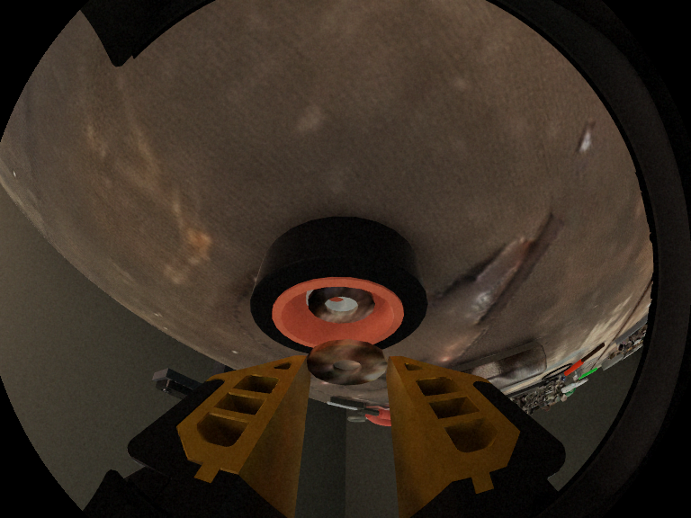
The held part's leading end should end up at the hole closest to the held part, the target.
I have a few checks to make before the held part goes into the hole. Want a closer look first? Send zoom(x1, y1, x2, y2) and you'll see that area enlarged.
zoom(240, 210, 460, 430)
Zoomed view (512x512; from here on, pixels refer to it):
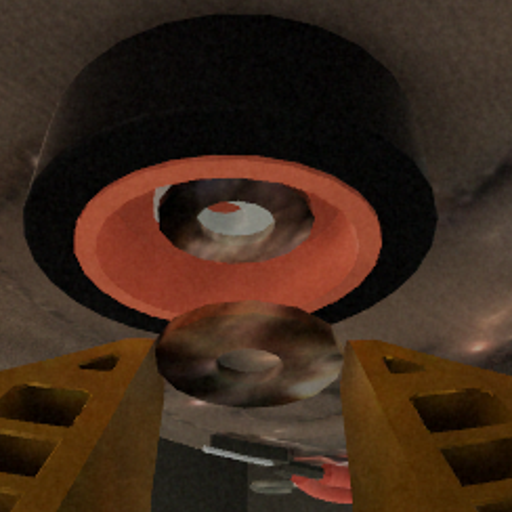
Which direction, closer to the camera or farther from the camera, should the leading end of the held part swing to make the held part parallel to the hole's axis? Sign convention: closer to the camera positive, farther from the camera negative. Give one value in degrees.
10.7
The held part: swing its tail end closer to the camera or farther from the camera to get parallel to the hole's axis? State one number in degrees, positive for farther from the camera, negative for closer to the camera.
10.7
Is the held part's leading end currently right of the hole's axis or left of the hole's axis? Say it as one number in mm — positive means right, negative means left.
4.2
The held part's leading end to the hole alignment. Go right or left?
Left
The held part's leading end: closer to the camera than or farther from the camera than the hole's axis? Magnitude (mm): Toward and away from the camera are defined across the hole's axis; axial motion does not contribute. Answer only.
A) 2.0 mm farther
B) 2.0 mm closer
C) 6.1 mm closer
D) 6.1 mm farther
D
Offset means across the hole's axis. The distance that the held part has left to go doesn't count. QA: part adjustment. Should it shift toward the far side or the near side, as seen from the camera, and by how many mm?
Near side, 6.1 mm
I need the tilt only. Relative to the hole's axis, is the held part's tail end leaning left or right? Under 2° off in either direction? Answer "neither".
neither
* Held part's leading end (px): (248, 354)
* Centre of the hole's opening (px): (225, 262)
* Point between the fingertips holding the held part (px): (249, 363)
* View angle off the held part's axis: 57.6°
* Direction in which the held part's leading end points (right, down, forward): [0.01, -0.56, 0.83]
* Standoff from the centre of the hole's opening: 14.1 mm
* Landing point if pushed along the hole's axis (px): (249, 280)
